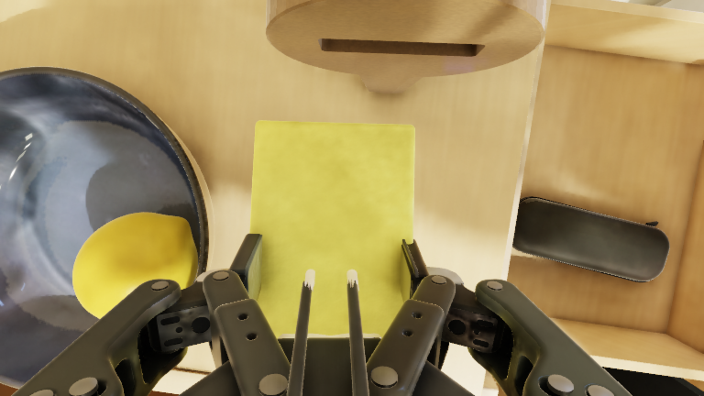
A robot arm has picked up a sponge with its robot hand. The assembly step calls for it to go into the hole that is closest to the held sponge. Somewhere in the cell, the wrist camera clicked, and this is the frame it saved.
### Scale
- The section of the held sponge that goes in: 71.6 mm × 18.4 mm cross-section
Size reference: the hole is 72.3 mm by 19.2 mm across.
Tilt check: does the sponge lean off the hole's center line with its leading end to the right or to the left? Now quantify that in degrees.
1 deg left
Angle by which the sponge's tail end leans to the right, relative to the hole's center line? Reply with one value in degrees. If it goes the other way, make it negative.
1
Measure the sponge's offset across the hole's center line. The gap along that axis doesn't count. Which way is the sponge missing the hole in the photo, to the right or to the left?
It's missing it to the left.
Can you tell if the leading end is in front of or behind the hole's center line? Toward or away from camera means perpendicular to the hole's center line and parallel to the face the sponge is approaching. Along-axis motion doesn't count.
behind
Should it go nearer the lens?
Yes
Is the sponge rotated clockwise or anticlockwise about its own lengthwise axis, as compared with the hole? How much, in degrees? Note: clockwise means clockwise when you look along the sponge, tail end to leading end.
1 deg clockwise
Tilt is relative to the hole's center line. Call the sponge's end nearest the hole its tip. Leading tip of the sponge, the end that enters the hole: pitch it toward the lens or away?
Toward the lens
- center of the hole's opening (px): (399, 48)
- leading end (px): (336, 126)
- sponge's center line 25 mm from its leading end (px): (334, 179)
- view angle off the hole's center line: 74 deg
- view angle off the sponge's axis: 77 deg
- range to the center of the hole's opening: 20.0 cm
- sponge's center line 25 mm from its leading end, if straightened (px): (334, 180)
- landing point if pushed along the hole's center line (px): (339, 47)
